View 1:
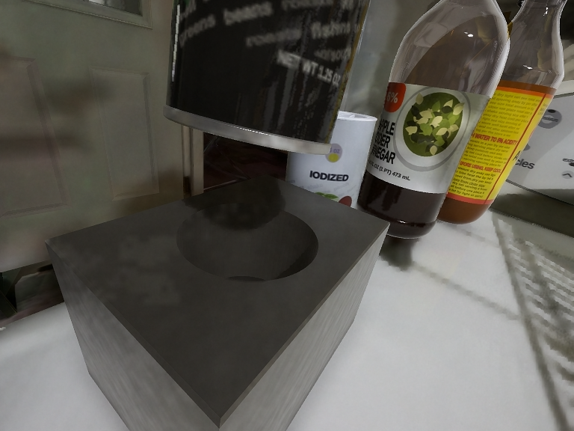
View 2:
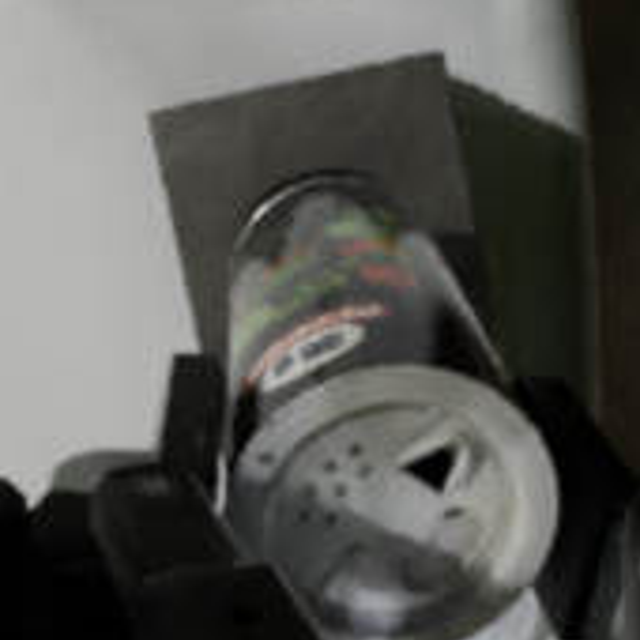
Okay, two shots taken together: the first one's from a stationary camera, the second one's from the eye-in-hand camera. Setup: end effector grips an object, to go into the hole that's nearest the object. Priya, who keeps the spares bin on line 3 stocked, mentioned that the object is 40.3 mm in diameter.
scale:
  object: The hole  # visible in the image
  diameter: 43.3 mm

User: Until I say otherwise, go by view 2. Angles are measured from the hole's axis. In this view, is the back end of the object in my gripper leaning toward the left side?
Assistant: No
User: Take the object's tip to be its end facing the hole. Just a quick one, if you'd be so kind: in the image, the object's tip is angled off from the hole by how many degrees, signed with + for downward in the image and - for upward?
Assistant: -8.5°
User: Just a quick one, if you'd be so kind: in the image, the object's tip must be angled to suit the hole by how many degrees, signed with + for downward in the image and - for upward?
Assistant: +8.5°
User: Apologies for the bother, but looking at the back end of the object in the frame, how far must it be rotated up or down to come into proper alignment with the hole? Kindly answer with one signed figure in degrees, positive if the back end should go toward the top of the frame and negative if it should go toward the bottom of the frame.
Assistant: +8.5°
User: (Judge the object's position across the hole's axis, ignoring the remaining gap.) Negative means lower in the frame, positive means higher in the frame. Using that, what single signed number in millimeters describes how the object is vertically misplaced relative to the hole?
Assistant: +3 mm
